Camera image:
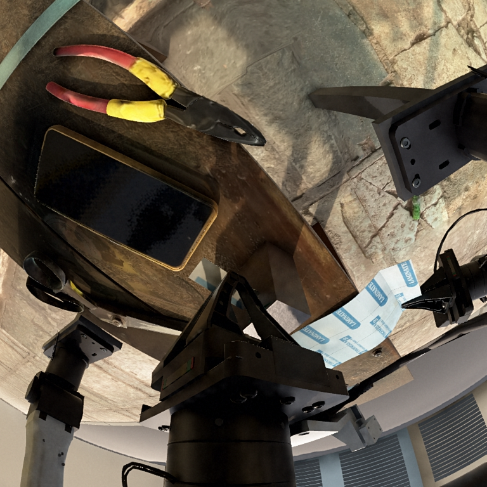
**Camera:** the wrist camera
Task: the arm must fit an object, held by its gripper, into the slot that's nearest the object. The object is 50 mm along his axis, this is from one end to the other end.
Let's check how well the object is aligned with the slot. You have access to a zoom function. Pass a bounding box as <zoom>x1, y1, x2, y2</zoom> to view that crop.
<zoom>180, 220, 310, 350</zoom>
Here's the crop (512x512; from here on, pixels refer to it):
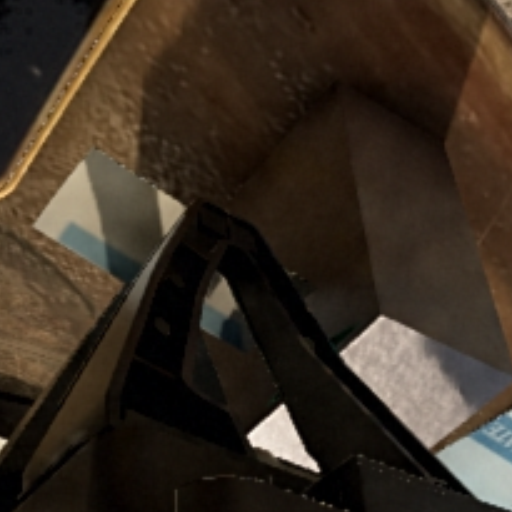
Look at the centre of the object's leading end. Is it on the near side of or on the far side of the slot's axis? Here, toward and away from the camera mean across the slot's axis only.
far side
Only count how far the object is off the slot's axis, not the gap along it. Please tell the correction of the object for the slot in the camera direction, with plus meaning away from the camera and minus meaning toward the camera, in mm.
-15.4 mm
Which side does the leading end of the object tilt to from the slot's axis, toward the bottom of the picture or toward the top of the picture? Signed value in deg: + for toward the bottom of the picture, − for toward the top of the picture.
6
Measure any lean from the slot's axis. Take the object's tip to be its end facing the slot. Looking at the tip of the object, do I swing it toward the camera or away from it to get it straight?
Away
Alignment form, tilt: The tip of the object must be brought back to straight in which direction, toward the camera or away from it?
The tip must be brought back 5° away from the camera.
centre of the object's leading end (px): (281, 319)
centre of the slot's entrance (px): (311, 361)
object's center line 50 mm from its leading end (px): (63, 185)
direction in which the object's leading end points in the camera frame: [0.80, 0.55, 0.24]
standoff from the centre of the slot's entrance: 1.0 mm
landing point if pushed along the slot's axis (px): (285, 321)
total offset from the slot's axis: 16.1 mm
